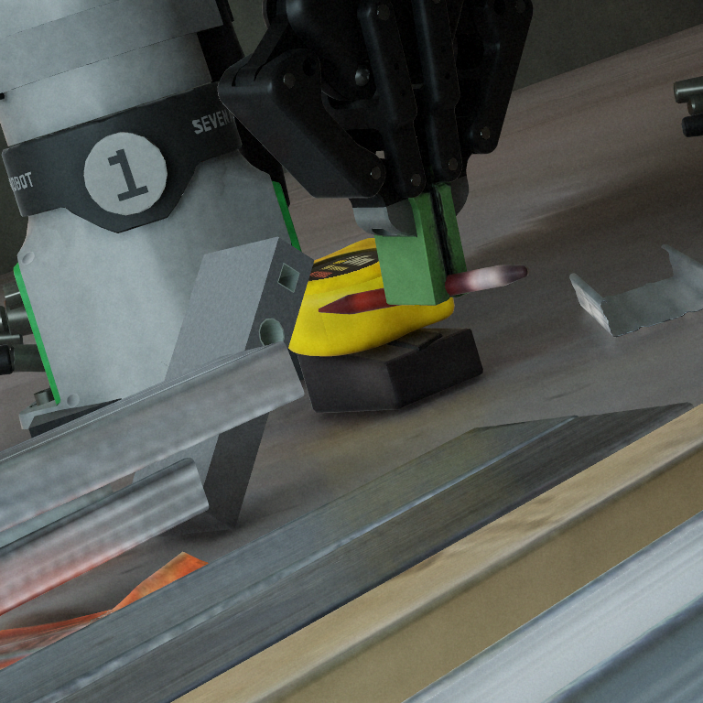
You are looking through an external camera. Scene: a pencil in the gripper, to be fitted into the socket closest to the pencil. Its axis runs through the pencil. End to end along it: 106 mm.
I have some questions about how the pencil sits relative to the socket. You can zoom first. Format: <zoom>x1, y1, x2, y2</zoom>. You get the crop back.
<zoom>210, 220, 370, 380</zoom>
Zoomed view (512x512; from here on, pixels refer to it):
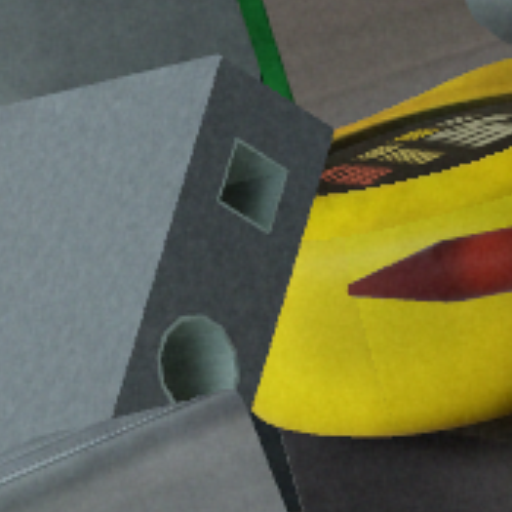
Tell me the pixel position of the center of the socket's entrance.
[198, 367]
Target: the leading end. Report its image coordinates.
[349, 290]
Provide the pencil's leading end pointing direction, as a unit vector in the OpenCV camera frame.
[-0.65, 0.11, 0.75]
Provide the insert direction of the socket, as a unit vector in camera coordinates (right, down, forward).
[-0.66, 0.12, 0.74]
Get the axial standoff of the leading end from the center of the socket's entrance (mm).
27 mm
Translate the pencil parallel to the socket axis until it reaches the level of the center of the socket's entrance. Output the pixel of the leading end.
[194, 322]
